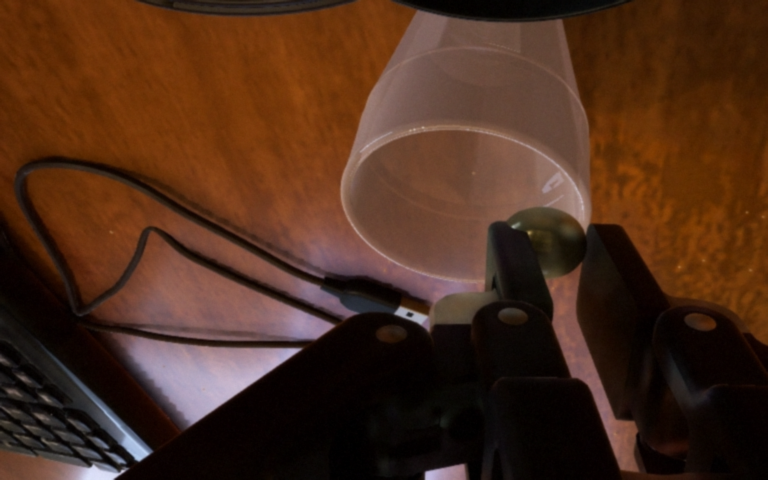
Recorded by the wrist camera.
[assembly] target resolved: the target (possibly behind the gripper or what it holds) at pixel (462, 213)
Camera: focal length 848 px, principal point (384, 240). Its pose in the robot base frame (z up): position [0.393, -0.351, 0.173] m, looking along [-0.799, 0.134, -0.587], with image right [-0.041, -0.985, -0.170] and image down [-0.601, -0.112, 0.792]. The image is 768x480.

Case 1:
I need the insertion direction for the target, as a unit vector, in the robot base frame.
[0.00, 0.00, -1.00]
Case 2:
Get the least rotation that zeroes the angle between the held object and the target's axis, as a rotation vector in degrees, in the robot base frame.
[0, -6, 0]
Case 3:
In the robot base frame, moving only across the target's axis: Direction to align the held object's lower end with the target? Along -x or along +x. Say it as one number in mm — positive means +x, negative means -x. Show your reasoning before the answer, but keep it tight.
Move right ≈ -16.3 mm, along [0.00, -1.00, 0.00]
Move farther from the camera ≈ 0.2 mm, along [-1.00, 0.00, 0.00]
x: -16.3 × 0.0 + 0.2 × -1.0 = -0.2 mm
Answer: -0.2
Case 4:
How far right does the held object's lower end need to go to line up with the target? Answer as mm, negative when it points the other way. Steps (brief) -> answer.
Leading end at (542, 231), target at (462, 213)
Gap along the axis ≈ 2.6 mm
Pushed straight in, it lands at (543, 221)
Its miss has a component of 81.4 px right
Scale that way ≈ 5.01 px/mm
Offset = 81.4 / 5.01 = 16.2 mm
Answer: -16.2
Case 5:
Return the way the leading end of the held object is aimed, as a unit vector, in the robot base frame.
[-0.11, 0.00, -0.99]
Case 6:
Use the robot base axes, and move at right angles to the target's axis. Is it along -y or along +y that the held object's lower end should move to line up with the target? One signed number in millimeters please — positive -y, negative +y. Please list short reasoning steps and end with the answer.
Move right ≈ -16.3 mm, along [0.00, -1.00, 0.00]
Move farther from the camera ≈ 0.2 mm, along [-1.00, 0.00, 0.00]
y: -16.3 × -1.0 + 0.2 × 0.0 = 16.3 mm
Answer: -16.3
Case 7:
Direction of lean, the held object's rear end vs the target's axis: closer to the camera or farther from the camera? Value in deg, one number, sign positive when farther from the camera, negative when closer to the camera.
-6
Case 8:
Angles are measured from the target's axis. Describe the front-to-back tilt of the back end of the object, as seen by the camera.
Leaning toward the camera
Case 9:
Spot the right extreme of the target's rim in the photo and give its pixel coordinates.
(579, 225)
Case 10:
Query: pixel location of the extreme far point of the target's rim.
(459, 278)
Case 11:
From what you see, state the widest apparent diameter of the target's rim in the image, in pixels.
232 px
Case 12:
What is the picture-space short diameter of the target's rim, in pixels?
145 px
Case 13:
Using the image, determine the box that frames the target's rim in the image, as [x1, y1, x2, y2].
[349, 131, 580, 279]
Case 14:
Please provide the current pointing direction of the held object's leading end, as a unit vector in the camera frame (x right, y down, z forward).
[0.18, -0.72, 0.67]
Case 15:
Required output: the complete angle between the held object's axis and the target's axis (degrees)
6°
